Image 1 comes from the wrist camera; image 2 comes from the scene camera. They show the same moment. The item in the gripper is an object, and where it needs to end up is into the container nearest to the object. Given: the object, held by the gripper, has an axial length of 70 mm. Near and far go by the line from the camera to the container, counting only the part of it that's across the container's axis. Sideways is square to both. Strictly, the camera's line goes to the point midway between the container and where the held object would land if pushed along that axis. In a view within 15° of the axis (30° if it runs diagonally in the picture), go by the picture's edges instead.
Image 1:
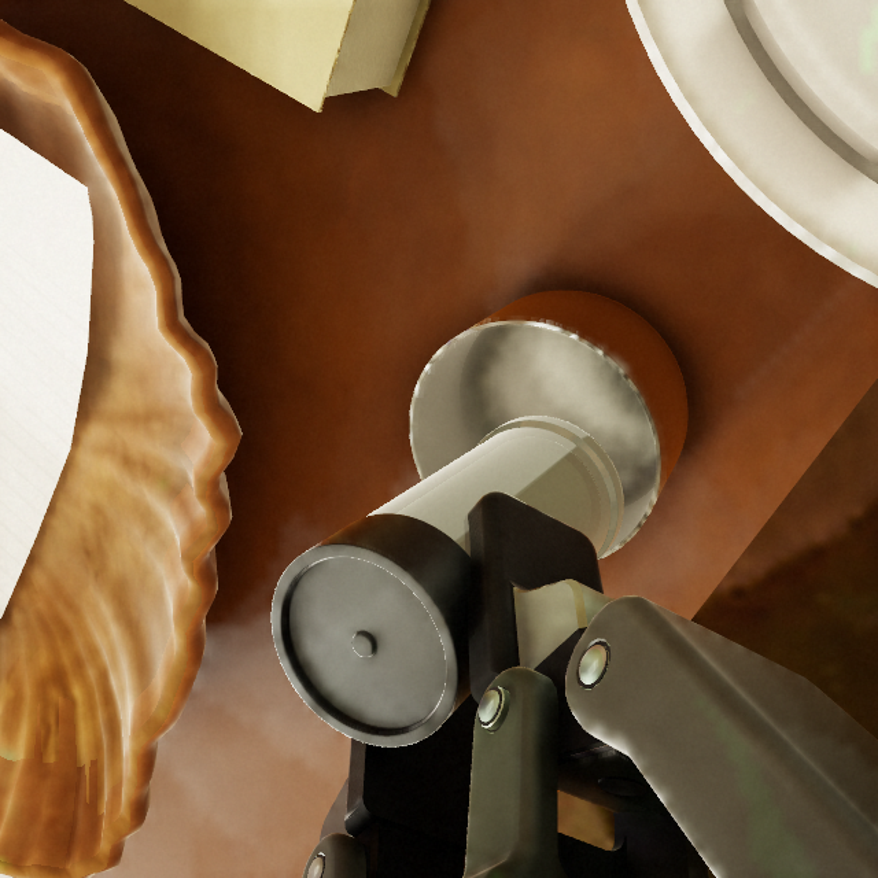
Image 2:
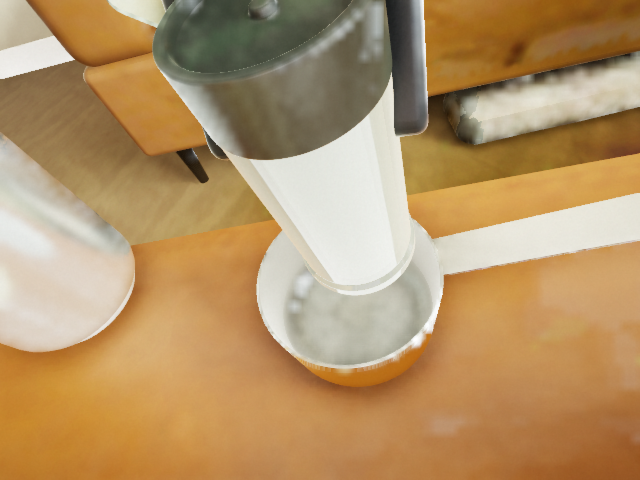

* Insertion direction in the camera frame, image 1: [0.43, -0.37, 0.82]
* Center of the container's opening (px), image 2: (345, 272)
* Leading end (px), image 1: (545, 494)
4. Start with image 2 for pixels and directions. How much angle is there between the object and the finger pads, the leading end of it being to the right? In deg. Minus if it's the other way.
-1
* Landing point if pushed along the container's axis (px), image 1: (550, 489)
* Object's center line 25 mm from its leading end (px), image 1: (493, 537)
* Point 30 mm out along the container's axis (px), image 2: (325, 208)
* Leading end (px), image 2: (357, 242)
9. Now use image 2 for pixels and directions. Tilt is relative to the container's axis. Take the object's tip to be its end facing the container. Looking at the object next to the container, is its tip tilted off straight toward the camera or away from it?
Its tip is tilted off away from the camera.
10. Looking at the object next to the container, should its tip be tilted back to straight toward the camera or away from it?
Its tip should be tilted back toward the camera.
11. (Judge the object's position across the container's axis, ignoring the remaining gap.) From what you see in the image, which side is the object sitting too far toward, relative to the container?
The right
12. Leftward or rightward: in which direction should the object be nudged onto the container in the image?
Leftward
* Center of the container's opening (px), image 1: (527, 450)
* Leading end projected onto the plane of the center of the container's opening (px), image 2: (358, 247)
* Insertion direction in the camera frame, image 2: [0.20, 0.54, 0.81]
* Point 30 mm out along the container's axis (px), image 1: (467, 514)
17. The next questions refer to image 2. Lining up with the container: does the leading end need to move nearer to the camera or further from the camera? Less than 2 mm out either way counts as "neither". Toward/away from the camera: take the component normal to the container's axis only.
Nearer
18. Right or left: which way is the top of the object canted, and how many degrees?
Left, 5 degrees
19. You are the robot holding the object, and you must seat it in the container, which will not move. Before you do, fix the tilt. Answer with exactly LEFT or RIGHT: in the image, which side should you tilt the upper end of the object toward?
RIGHT
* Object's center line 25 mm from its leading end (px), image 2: (338, 194)
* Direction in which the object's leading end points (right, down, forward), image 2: [0.27, 0.46, 0.84]
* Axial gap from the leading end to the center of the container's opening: 3 mm
